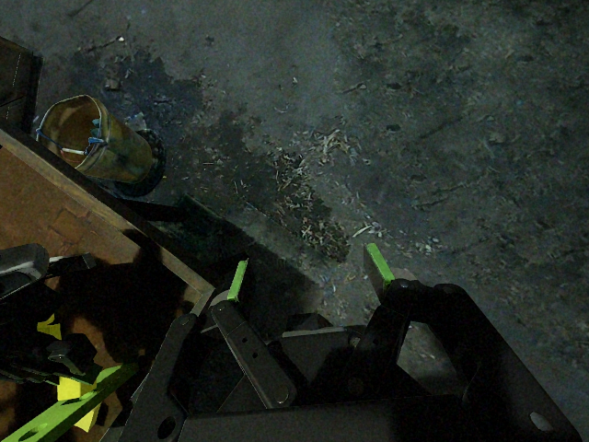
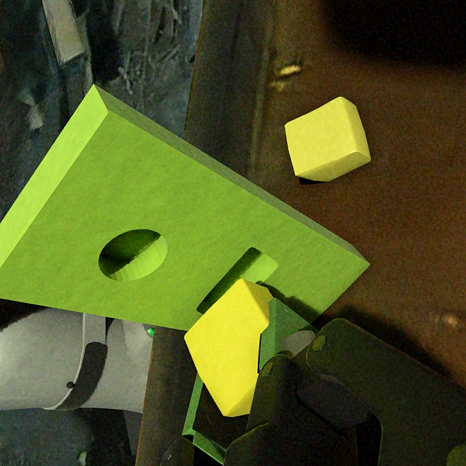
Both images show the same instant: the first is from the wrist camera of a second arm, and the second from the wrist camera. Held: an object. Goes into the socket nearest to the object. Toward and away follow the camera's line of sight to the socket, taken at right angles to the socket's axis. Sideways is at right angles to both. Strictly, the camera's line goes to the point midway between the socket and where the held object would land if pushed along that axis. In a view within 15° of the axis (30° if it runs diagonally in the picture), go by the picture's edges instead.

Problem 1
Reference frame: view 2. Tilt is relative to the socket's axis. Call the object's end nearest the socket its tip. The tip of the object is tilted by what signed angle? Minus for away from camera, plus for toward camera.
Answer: +5.0°

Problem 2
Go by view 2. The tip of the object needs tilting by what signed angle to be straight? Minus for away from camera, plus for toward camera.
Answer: -5.0°

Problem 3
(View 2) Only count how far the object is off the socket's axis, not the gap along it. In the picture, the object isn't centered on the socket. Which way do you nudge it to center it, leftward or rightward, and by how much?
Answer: Rightward, 9.4 mm

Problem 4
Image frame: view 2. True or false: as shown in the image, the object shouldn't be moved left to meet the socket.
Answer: True
